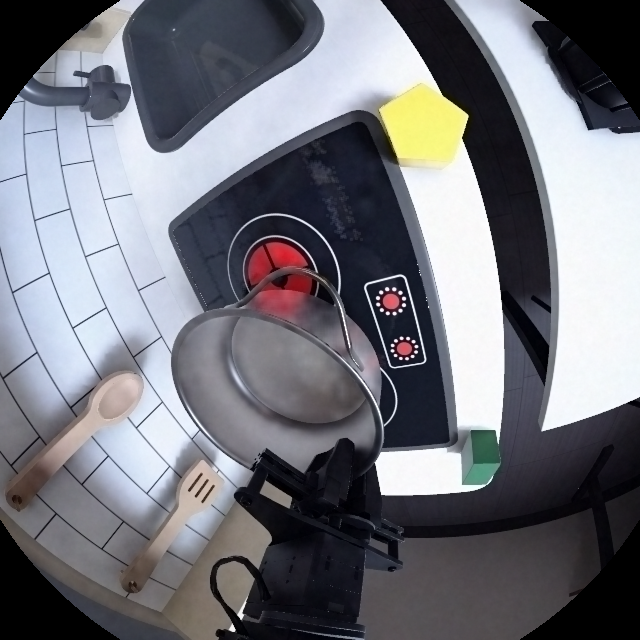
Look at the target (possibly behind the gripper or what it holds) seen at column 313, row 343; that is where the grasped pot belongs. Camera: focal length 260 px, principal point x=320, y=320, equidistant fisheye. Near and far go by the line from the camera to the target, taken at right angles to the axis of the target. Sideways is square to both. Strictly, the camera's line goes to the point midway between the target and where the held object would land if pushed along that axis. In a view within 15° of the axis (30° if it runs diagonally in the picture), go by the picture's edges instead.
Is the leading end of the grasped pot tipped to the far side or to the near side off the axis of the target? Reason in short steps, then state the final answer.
If it were straight, the grasped pot would be seen about 45° from end-on
It's seen about 41° from end-on
Its back end leans 45 - 41 = 4° to the near side, so its leading end points to the far side
Final answer: far side
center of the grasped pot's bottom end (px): x=296, y=367
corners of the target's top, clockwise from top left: x=171, y=230, x=363, y=118, x=450, y=442, x=290, y=446
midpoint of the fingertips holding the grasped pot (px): x=346, y=457
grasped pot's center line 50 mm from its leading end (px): x=262, y=419
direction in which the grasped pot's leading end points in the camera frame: [0.28, -0.40, 0.87]
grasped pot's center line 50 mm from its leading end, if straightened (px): x=260, y=422
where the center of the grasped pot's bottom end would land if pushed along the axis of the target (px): x=314, y=340
